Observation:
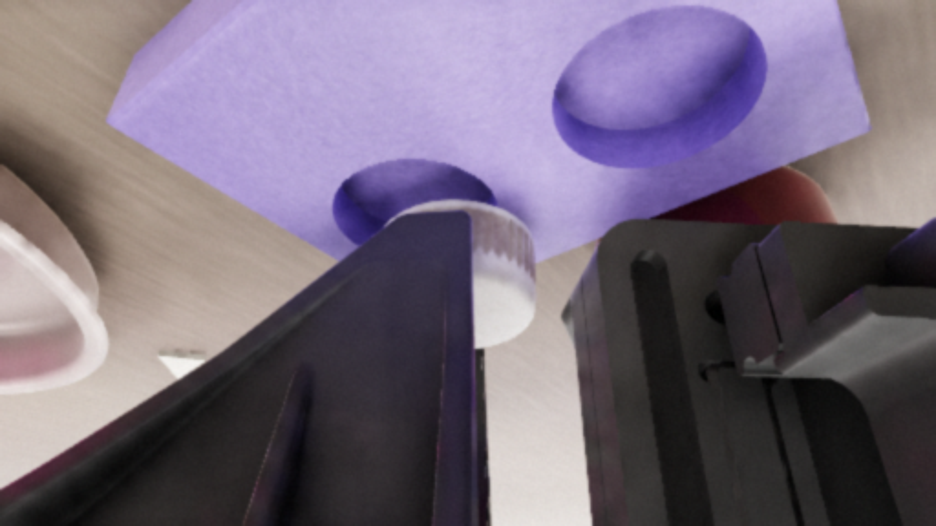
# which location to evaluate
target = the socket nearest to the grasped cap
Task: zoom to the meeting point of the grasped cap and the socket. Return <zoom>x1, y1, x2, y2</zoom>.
<zoom>220, 60, 670, 510</zoom>
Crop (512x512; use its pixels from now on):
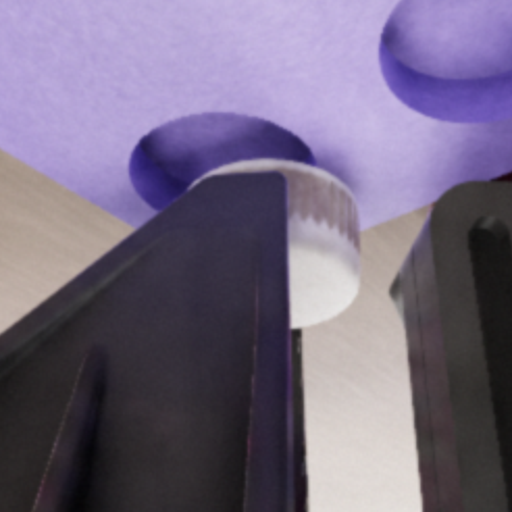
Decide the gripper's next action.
Move the grasped cap 8 mm to the left and 7 mm toward the viewer. Then push it straight in.
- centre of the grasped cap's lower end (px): (269, 214)
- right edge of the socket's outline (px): (318, 179)
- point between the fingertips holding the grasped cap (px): (254, 237)
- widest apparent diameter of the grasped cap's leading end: 177 px
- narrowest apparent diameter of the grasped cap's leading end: 103 px
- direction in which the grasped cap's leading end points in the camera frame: [0.01, -0.83, 0.56]
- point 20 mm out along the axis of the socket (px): (220, 284)
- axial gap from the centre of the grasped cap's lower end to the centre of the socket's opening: 2 mm
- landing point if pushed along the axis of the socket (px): (269, 203)
